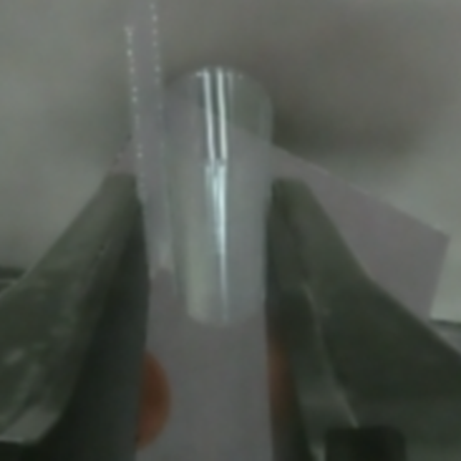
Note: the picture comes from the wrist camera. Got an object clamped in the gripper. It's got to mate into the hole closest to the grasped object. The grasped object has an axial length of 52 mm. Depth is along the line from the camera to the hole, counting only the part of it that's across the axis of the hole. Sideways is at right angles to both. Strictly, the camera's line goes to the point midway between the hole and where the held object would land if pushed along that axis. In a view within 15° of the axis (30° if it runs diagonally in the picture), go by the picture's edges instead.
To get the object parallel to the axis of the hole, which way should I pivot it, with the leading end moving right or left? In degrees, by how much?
15 degrees left

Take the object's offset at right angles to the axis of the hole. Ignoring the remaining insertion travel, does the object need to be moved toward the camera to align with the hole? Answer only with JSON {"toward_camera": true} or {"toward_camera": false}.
{"toward_camera": true}

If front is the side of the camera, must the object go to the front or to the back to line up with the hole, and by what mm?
To the front, 7 mm.
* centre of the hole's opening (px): (106, 389)
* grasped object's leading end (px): (209, 275)
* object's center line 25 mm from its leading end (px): (204, 166)
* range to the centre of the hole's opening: 17.4 cm
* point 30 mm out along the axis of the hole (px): (149, 302)
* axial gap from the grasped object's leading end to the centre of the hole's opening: 29 mm
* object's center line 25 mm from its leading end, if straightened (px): (263, 179)
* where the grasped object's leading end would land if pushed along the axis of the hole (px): (160, 361)
